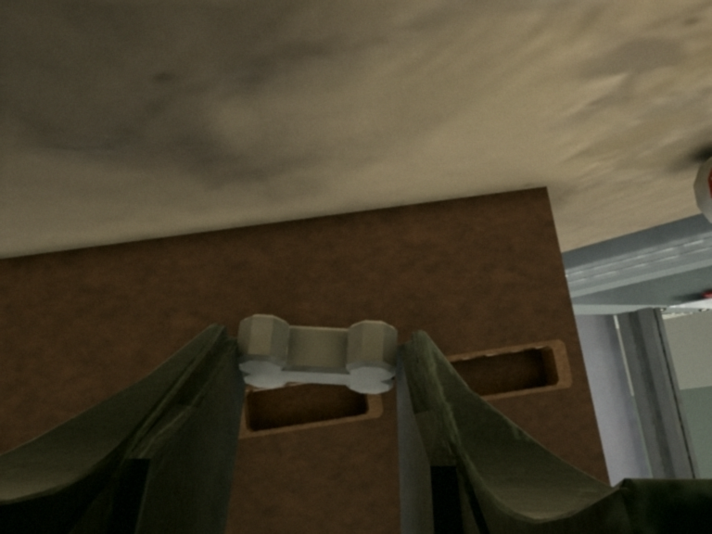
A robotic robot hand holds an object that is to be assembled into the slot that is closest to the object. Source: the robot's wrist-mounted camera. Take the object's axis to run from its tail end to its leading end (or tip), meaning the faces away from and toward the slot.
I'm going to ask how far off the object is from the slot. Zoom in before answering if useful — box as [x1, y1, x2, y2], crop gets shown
[190, 220, 500, 530]
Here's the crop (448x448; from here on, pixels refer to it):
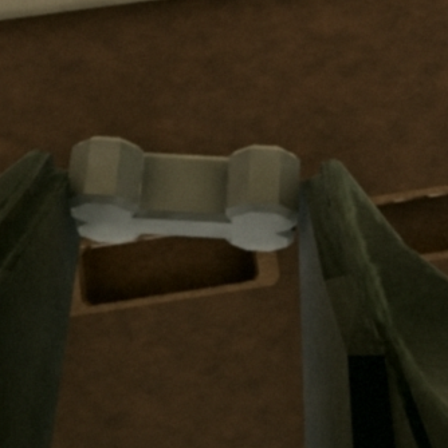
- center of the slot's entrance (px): [167, 264]
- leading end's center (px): [186, 217]
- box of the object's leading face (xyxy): [85, 181, 284, 254]
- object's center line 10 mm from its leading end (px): [184, 191]
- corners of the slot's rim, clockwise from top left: [75, 247], [251, 221], [260, 280], [82, 307]
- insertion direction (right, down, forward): [-0.05, 0.20, 0.98]
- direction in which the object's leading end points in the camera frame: [-0.02, 0.49, 0.87]

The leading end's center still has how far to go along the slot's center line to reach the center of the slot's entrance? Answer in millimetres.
Hard to tell from nearly end-on: about 22 to 43 mm. A look from the side would help.
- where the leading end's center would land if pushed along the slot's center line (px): [187, 228]

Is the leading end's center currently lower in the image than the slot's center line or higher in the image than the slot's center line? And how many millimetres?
6.5 mm higher

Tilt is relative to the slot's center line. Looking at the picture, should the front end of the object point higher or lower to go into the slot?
higher

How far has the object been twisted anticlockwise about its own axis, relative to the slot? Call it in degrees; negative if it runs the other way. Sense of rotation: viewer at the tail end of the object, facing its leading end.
-12

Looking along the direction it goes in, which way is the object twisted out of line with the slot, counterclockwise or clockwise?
It's twisted 12° clockwise out of line.

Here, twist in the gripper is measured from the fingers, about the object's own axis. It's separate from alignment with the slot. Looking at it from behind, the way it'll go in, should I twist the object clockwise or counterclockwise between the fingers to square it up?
counterclockwise

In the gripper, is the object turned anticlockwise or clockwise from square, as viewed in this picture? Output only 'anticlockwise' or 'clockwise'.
clockwise
